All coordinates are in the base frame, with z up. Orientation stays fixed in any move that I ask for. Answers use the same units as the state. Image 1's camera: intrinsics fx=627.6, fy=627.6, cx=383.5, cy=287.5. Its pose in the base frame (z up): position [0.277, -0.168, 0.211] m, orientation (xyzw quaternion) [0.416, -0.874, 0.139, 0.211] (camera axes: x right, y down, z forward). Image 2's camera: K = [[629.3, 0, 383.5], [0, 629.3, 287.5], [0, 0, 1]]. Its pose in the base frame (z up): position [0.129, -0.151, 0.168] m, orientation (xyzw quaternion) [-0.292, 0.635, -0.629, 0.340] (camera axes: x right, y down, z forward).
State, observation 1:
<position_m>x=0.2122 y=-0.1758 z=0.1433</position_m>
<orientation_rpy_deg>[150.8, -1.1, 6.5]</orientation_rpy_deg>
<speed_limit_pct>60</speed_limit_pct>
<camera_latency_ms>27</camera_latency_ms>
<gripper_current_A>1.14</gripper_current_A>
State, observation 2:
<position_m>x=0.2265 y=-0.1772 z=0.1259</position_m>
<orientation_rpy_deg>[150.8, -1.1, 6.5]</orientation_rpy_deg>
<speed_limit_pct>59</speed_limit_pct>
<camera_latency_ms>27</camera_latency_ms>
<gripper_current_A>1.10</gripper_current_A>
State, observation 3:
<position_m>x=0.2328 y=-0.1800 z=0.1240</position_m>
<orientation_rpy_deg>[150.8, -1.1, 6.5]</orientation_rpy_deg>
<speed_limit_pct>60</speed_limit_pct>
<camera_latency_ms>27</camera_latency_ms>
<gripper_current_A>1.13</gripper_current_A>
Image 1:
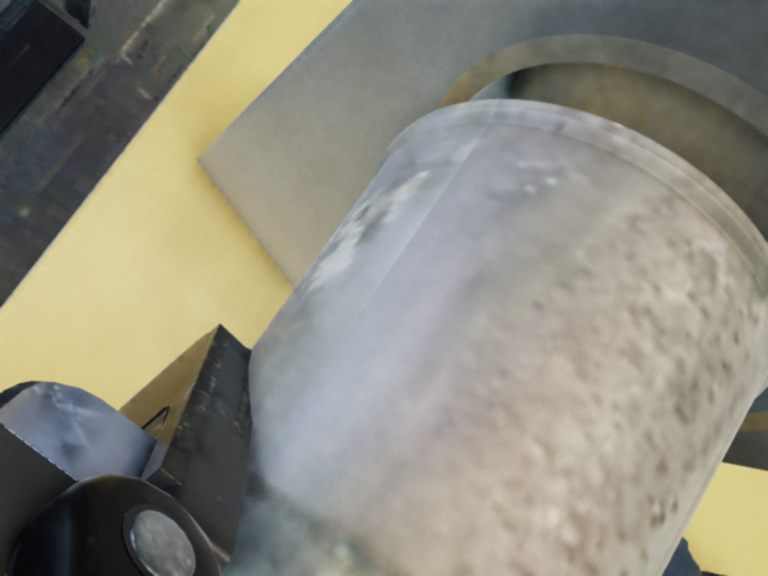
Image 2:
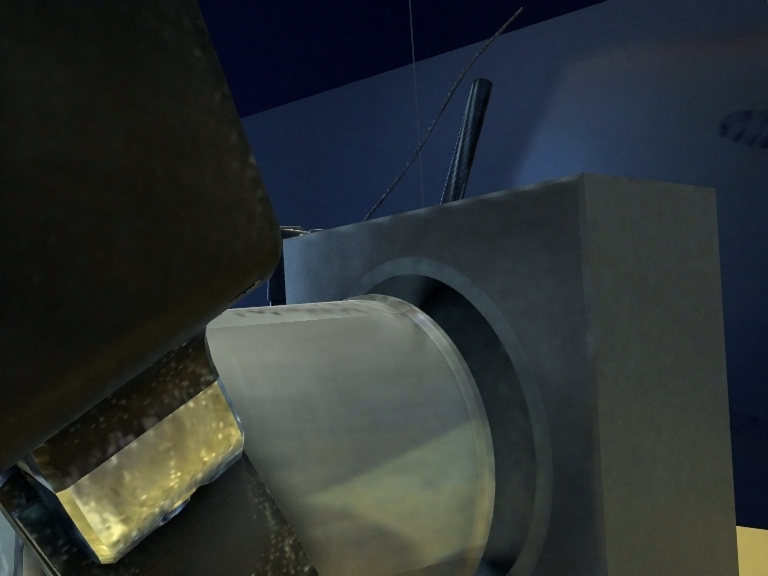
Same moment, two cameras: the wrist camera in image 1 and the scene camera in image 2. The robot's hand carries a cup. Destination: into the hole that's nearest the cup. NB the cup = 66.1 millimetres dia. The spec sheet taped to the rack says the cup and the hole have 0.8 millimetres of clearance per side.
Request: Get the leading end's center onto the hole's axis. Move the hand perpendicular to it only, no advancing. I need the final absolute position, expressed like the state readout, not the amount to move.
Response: x=0.2295 y=-0.1800 z=0.1270
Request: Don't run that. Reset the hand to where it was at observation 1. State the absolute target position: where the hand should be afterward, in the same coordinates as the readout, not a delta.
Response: x=0.2122 y=-0.1758 z=0.1433
